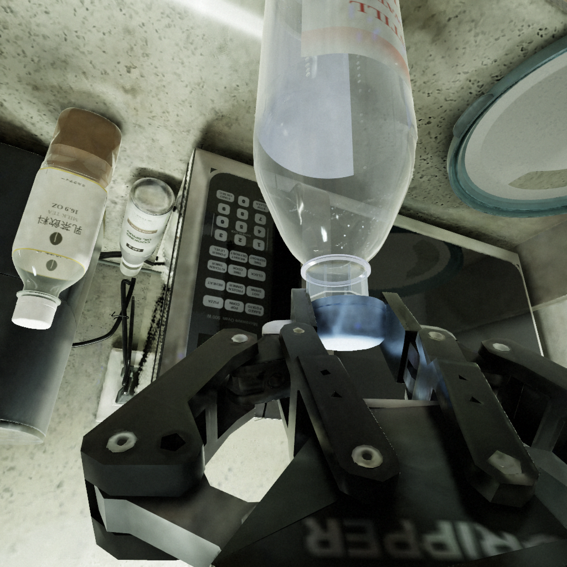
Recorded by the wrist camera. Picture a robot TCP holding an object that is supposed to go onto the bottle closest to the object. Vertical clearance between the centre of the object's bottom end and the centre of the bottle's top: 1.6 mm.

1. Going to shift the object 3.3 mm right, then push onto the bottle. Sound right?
No. That move goes the wrong way. Swing the object's rear end 3° towards the camera, pivoting on its leading end. Shift the object 3.3 mm left. Then push it straight on.
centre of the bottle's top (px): (336, 302)
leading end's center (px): (344, 306)
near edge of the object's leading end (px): (344, 293)
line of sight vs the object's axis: 72°
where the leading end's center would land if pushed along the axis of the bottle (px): (344, 302)
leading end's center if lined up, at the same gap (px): (336, 306)
